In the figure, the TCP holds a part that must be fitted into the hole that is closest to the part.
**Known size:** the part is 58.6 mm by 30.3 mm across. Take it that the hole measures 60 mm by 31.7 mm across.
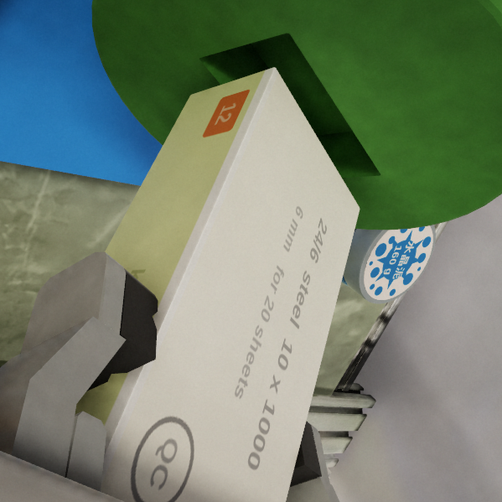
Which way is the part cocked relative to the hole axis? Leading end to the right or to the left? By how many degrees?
1° left
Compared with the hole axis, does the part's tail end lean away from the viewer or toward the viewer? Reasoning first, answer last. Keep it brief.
If it were straight, the part would be seen about 59° from end-on
It's seen about 49° from end-on
Its tail end leans 59 - 49 = 10° toward the viewer, so its leading end points away from the viewer
So: toward
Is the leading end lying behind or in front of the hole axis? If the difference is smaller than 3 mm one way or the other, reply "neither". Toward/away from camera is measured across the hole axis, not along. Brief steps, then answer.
Leading end at [280, 154], hole at [296, 120]
Gap along the axis ≈ 8.0 mm
Pushed straight in, it lands at [288, 134]
Its miss has a component of 15.3 px away from the viewer
Scale that way ≈ 1.87 px/mm
Offset = 15.3 / 1.87 = 8.2 mm
So: behind
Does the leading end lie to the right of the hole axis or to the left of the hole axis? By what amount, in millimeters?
0.6 mm left
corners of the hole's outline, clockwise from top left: [198, 58], [288, 32], [381, 175], [301, 180]
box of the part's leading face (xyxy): [190, 65, 360, 217]
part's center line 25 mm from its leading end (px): [257, 216]
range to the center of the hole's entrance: 16.3 cm
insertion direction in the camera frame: [0.33, -0.87, 0.35]
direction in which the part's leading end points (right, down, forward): [0.29, -0.81, 0.51]
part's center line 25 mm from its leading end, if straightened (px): [253, 222]
